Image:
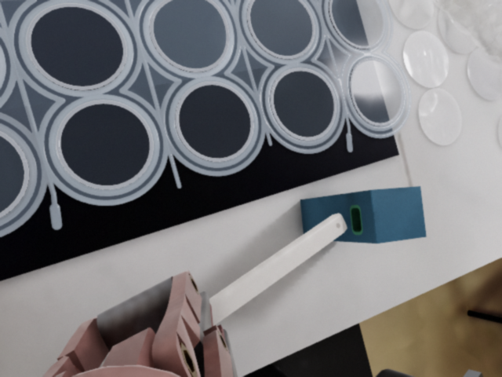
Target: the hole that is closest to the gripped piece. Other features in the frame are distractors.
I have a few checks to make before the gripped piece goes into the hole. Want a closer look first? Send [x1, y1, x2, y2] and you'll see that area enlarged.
[290, 180, 390, 280]
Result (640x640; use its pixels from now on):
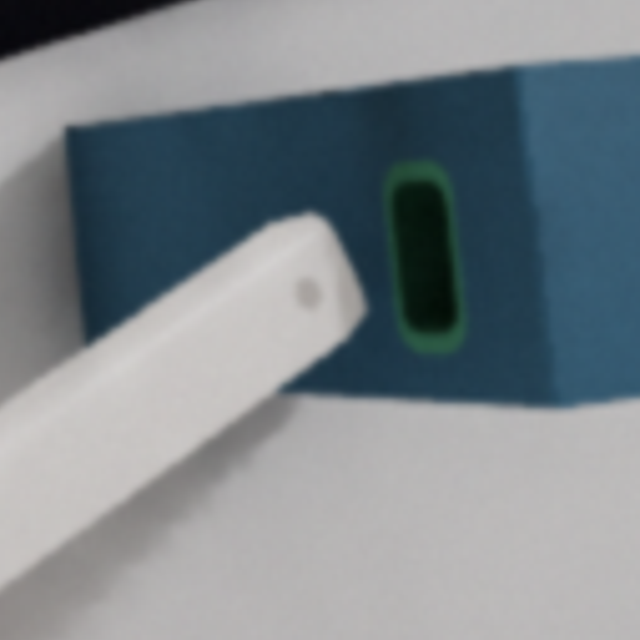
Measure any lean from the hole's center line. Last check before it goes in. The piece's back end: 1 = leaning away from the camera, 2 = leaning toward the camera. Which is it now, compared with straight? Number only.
2
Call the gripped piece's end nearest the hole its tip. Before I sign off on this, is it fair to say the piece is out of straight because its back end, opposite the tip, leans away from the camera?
No
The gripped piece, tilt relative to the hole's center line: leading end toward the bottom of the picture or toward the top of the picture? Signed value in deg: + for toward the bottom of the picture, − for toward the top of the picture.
-22
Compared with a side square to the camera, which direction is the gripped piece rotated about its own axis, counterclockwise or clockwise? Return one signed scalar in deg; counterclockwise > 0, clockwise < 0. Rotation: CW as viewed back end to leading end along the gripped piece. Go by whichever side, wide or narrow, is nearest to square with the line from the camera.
-19
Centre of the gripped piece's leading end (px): [336, 261]
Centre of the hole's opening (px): [424, 257]
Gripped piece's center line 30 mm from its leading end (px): [111, 419]
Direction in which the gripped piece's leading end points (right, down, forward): [0.76, -0.41, 0.50]
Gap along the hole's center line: 9.5 mm
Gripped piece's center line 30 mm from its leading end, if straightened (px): [48, 292]
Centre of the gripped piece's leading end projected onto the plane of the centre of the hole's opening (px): [422, 252]
